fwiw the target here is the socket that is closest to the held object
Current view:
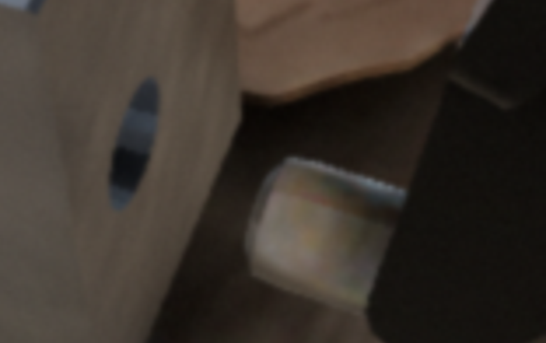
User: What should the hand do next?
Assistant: Swing the held object's back end 3° toward the top of the picture and 3° toward the viewer, pivoting on its leading end. Shift the held object 2.3 mm toward the top of the picture and 2.8 mm toward the viewer. Then slide it straight in.
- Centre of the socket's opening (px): (134, 144)
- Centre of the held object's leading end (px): (258, 211)
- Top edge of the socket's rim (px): (153, 77)
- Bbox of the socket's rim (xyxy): [109, 77, 159, 210]
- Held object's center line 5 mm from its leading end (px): (325, 233)
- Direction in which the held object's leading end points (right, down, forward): [-0.91, -0.29, 0.28]
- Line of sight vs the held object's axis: 82°
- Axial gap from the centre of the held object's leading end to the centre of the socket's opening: 9.3 mm
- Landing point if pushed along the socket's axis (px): (136, 177)
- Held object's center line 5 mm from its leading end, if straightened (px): (325, 229)
